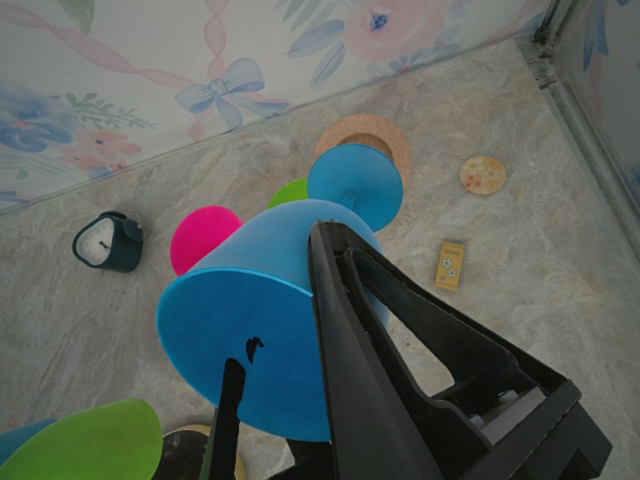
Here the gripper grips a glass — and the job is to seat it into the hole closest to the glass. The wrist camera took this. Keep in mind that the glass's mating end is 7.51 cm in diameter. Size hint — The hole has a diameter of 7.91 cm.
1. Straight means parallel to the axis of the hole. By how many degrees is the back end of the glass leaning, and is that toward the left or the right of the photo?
10°, toward the left.
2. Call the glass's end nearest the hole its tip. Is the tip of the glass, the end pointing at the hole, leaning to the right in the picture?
Yes
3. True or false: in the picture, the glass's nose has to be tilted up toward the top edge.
False
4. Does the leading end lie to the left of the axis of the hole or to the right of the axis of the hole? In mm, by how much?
6.2 mm left
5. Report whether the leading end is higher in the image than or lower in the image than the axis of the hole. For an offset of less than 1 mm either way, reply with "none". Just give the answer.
Higher
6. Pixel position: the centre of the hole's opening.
(361, 166)
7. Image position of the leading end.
(353, 192)
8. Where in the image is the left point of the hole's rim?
(328, 166)
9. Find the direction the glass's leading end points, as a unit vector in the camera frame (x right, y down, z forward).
[0.28, -0.48, 0.83]
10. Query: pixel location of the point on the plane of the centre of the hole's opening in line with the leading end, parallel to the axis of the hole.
(356, 163)
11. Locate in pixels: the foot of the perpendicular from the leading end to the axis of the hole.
(361, 196)
